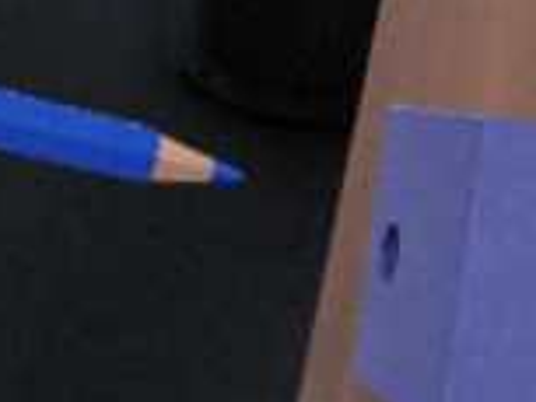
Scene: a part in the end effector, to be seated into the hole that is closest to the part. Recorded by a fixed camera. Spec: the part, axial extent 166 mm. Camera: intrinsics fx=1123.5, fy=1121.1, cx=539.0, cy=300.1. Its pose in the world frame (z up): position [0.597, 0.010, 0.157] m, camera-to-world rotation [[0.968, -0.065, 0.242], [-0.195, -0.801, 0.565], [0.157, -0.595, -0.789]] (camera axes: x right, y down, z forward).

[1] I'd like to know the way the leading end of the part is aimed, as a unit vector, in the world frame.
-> [0.92, -0.02, -0.38]
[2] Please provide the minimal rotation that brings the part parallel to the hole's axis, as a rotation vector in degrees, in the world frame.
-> [0, -9, 1]
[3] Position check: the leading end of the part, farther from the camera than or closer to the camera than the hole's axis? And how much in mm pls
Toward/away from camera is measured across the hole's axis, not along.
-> Farther, 6.7 mm
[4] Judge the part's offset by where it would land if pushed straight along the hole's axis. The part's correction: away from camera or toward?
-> Toward the camera.
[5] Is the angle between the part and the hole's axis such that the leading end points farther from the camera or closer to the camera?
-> Farther
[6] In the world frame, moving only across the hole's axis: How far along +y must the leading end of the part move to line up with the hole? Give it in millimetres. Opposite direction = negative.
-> -9.9
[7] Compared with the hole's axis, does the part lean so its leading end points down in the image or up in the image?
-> Down
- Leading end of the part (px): [241, 177]
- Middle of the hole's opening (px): [389, 252]
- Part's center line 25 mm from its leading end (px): [29, 126]
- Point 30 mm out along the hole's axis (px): [143, 227]
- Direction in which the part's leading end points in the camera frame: [0.84, 0.18, 0.52]
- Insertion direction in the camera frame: [0.90, 0.08, 0.43]
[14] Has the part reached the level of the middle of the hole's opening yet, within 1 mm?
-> No
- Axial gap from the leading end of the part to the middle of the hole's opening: 18.3 mm
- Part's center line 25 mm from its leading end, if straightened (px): [24, 150]
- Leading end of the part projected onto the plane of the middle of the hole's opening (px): [380, 195]
